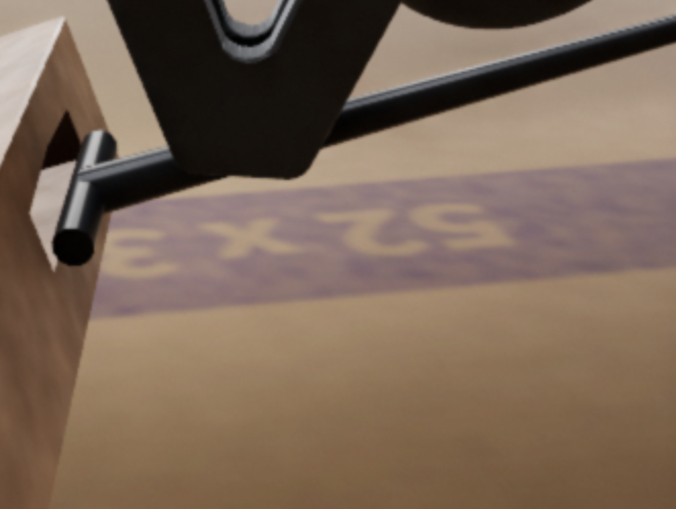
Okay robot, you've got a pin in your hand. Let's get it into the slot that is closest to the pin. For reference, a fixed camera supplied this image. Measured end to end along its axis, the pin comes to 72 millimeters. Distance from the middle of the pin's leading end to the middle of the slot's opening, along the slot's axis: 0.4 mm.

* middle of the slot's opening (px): [61, 182]
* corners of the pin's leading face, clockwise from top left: [77, 137], [88, 165], [59, 269], [45, 235]
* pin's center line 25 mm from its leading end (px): [270, 141]
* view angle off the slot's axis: 75°
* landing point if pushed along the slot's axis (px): [65, 198]
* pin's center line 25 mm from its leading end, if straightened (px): [269, 140]
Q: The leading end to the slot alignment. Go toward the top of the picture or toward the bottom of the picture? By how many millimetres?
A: 2.0 mm up
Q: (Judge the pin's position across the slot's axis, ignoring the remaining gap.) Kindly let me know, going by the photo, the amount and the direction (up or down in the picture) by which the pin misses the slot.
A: Down, 2.0 mm
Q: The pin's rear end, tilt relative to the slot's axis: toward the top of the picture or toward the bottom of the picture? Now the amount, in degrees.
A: 0°
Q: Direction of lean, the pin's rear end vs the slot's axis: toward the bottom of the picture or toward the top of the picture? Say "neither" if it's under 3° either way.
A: neither
